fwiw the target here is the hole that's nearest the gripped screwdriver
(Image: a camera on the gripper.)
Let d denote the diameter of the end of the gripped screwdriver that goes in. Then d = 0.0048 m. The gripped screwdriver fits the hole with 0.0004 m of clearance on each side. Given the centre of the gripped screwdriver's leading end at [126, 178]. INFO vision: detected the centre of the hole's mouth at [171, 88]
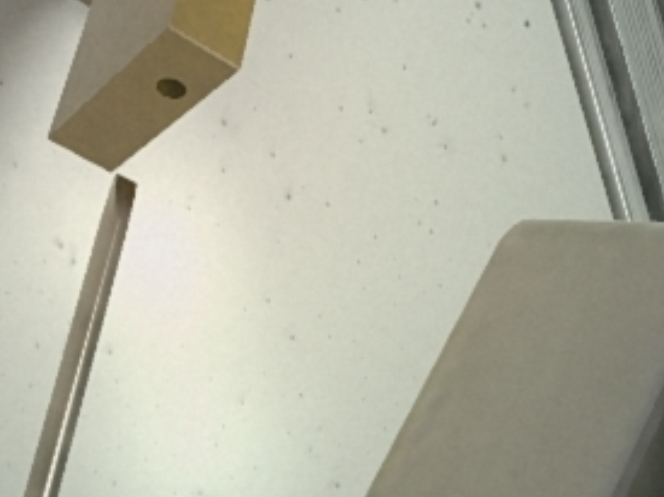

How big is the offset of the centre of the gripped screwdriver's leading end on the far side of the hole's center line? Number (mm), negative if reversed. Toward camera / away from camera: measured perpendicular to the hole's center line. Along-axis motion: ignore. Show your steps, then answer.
Leading end at [126, 178], hole at [171, 88]
Gap along the axis ≈ 20.0 mm
Pushed straight in, it lands at [150, 90]
Its miss has a component of 7.4 px further from the camera
Scale that way ≈ 3.46 px/mm
Offset = 7.4 / 3.46 = 2.1 mm
Answer: +2.1
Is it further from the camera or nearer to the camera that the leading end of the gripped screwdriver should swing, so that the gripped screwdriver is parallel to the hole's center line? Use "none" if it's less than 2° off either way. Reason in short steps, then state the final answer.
Leading end at [126, 178]
50 mm back along its center line: [52, 451]
If it were straight, that would be at [52, 451]
The difference has a component of 0.5 px further from the camera
At about 2.46 px/mm, that's 0.5 / 2.46 = 0.2 mm
Its rear end leans asin(0.2 / 50) = 0° that way
Answer: none
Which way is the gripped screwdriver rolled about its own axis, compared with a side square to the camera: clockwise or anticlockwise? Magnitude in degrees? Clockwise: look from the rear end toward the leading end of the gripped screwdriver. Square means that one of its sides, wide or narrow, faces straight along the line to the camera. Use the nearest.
Can't tell exactly from this view: probably between 29° clockwise and 5° anticlockwise. I'd look again from closer, or from another side.
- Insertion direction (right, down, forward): [0.20, -0.79, 0.58]
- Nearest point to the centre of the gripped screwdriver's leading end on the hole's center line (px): [148, 177]
